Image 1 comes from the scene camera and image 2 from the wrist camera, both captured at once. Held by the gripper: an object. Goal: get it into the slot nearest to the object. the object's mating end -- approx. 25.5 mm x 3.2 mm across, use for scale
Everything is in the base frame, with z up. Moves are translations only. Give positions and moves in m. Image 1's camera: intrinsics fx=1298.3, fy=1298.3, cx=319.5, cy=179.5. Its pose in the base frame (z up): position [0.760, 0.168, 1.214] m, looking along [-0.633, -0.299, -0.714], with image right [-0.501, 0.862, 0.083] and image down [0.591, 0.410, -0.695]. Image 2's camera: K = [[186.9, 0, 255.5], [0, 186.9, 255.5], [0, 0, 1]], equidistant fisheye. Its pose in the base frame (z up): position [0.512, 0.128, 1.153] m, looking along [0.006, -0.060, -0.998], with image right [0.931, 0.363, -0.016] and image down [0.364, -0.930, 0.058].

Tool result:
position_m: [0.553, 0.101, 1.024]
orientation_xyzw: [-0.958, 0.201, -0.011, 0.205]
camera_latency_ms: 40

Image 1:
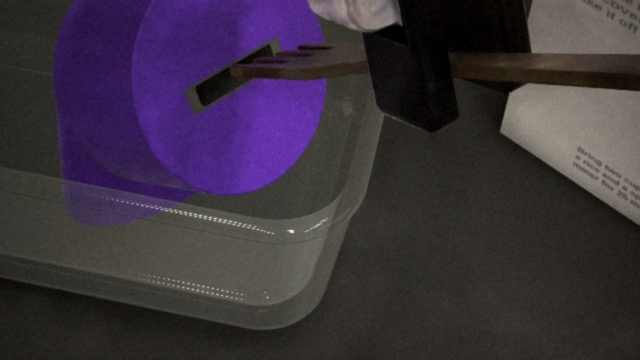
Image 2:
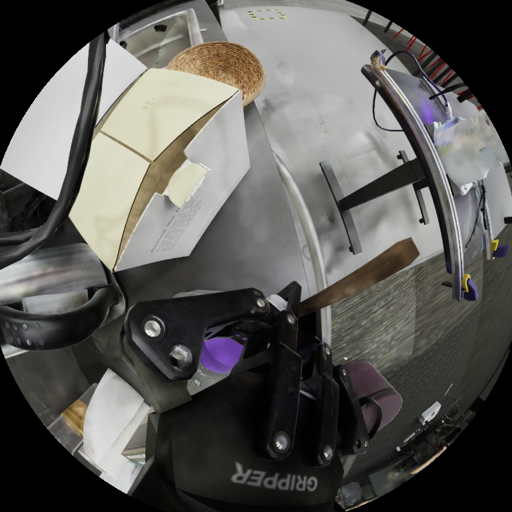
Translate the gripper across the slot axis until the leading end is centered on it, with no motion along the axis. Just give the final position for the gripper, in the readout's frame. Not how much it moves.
[0.554, 0.103, 1.020]
